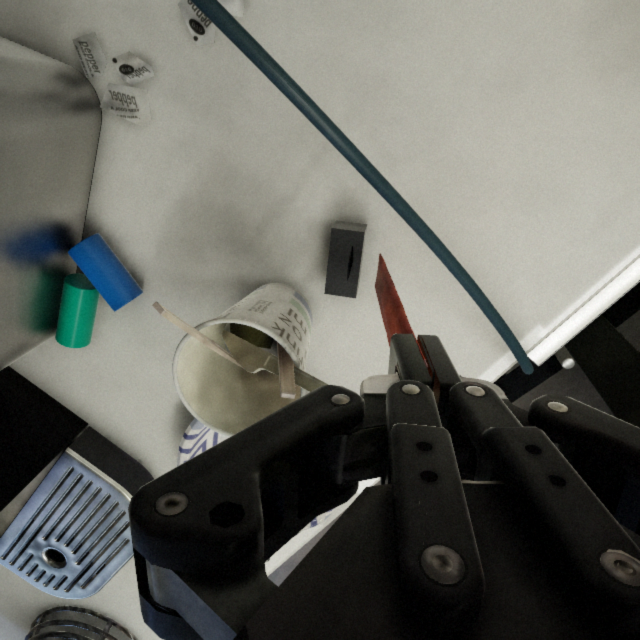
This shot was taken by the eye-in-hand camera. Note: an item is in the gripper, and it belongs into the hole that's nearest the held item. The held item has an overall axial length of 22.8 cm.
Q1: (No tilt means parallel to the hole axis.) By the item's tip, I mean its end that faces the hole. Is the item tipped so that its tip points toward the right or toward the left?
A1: Its tip points toward the left.

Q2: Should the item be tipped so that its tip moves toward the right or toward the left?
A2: Its tip should move toward the right.

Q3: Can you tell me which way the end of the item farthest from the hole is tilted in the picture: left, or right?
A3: Right

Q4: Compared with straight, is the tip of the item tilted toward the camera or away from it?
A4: The tip is tilted 7.8° away from the camera.

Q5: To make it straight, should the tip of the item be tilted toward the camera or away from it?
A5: The tip should be tilted 7.8° toward the camera.

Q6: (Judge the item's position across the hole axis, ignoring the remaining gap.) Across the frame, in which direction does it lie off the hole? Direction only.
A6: right

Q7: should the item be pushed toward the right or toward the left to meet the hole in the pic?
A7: toward the left

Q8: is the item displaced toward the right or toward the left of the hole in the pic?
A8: toward the right
